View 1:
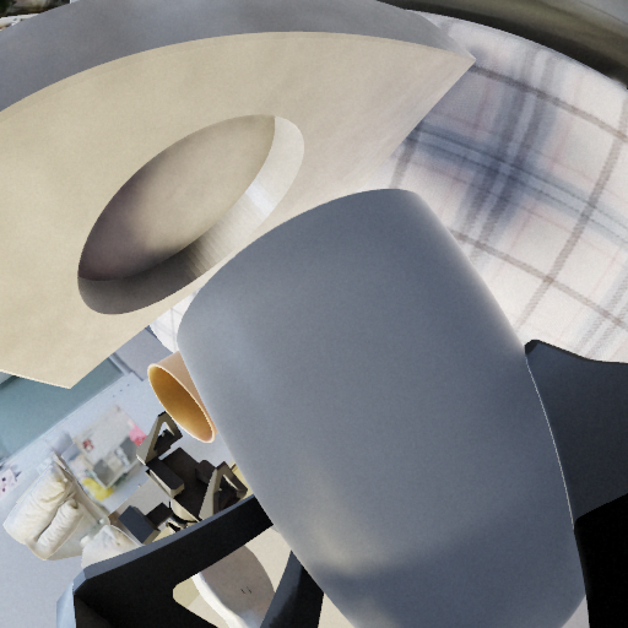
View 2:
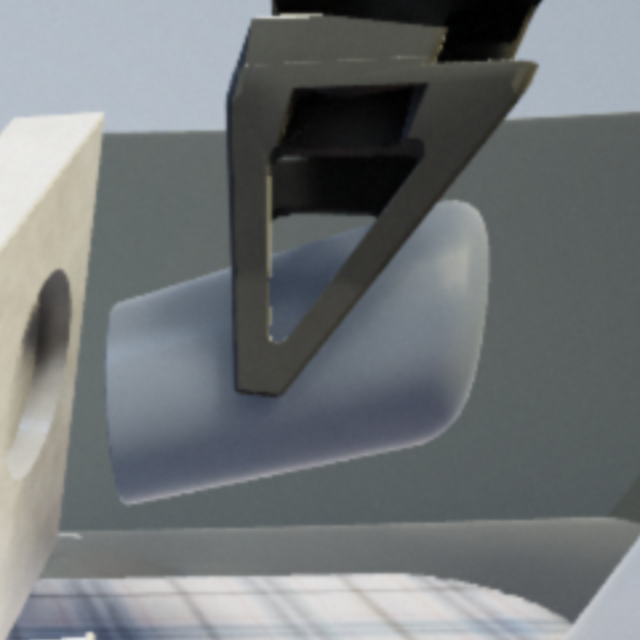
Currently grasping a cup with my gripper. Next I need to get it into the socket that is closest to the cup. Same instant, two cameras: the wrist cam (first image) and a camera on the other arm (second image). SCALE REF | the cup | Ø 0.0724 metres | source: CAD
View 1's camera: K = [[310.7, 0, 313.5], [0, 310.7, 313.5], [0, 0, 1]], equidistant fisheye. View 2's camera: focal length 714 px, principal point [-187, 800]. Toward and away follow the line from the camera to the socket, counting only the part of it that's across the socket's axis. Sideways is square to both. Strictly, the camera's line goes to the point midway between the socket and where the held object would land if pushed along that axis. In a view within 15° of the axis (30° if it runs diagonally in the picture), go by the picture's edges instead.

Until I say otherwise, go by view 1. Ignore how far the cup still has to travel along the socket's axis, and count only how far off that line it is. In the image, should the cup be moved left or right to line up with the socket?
Left
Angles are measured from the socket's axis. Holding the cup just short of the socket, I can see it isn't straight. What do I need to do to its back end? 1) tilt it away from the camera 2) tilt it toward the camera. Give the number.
1
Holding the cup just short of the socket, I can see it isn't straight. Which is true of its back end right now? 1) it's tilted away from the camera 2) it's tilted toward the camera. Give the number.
2
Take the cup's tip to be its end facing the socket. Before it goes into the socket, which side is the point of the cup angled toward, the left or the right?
It's angled toward the right.
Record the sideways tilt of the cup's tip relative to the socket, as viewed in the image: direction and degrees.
Right, 10°
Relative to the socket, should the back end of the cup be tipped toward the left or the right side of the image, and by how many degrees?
Toward the right side, 10 degrees
